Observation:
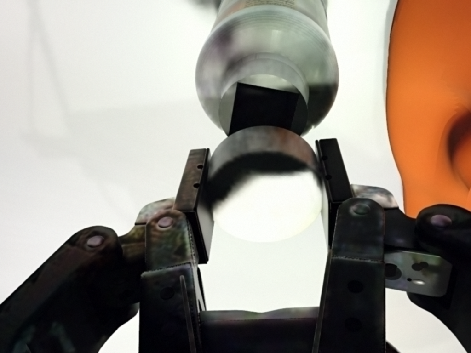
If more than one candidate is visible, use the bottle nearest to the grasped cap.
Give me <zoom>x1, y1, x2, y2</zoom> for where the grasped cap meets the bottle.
<zoom>180, 40, 410, 270</zoom>
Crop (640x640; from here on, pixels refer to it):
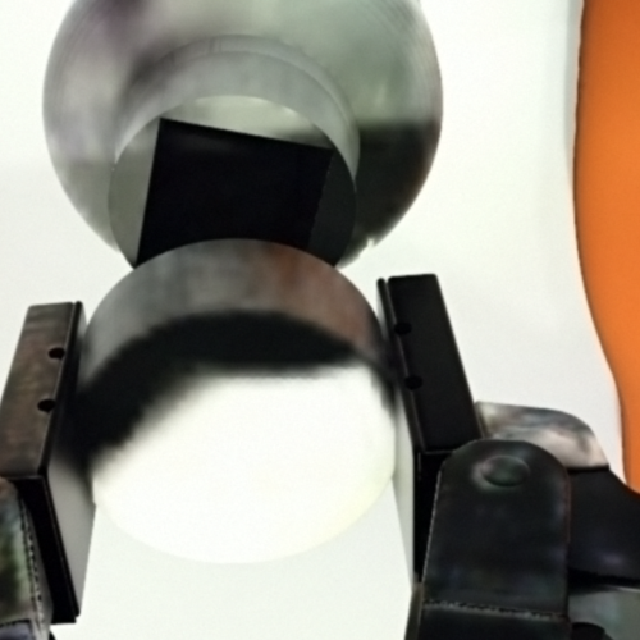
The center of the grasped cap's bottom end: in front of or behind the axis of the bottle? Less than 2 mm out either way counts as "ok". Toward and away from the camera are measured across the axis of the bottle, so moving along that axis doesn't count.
behind
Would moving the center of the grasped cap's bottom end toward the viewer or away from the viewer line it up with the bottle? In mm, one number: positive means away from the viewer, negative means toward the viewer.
-18.6
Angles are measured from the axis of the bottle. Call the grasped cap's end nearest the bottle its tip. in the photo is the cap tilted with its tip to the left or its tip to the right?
left
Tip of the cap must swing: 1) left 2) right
2
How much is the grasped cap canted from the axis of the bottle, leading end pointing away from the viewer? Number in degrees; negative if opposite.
1
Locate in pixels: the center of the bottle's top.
[230, 211]
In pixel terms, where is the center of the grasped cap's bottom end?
[232, 371]
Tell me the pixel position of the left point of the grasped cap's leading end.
[79, 364]
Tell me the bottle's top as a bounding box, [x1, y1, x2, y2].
[108, 96, 357, 313]
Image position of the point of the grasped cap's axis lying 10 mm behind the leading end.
[234, 420]
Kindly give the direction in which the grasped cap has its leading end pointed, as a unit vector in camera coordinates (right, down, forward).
[0.03, -0.60, 0.80]
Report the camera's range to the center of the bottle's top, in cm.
14.9 cm
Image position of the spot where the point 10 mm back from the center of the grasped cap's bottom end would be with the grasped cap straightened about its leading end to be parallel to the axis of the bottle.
[228, 421]
